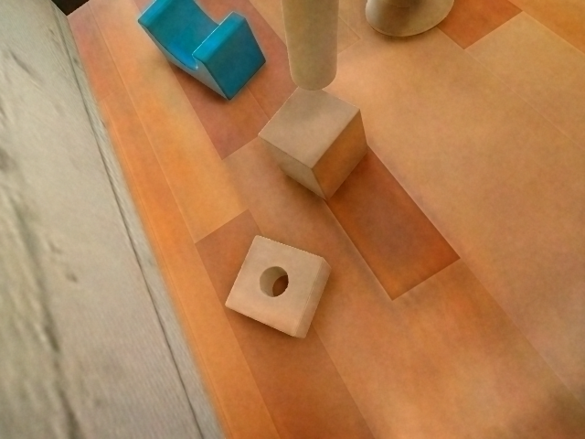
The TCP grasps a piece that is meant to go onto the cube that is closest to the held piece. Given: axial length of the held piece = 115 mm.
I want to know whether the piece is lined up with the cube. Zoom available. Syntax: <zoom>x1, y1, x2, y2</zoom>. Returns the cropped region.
<zoom>210, 0, 490, 280</zoom>
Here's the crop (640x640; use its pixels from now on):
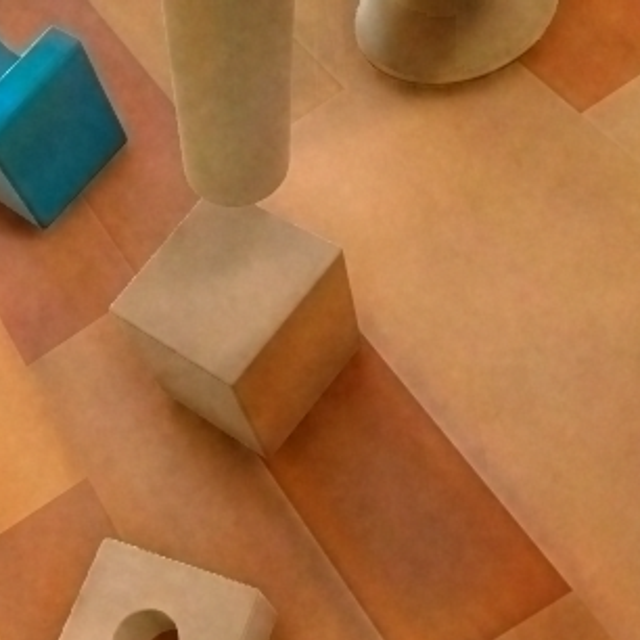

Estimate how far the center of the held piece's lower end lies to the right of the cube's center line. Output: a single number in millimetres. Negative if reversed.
8.5

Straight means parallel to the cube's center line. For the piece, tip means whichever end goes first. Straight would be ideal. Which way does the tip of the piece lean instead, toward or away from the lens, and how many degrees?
Away from the lens, 7°

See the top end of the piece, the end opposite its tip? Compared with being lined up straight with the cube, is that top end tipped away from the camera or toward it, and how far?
Toward the camera, 7 degrees.

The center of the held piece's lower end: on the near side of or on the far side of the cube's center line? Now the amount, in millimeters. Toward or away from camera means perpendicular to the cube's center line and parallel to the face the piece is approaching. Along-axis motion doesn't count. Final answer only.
far side, 3.8 mm

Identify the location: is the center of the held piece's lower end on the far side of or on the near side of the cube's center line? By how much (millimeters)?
far side, 3.8 mm

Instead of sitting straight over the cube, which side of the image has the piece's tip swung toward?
Left

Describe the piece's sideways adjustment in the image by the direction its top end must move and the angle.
Left, 9°

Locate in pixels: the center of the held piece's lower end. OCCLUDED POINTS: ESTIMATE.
(236, 163)

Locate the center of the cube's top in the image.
(221, 278)

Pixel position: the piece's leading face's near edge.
(252, 206)

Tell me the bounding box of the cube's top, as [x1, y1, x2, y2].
[105, 181, 345, 387]

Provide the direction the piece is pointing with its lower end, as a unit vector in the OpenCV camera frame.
[0.11, 0.30, 0.95]

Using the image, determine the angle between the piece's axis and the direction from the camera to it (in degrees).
39 degrees

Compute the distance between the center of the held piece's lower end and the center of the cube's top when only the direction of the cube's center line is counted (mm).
18.2 mm

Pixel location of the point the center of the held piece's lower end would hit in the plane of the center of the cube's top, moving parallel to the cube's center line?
(262, 241)

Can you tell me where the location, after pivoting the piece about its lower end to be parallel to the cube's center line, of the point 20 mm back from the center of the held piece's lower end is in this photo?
(199, 52)

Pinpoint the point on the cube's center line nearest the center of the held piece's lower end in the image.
(190, 206)
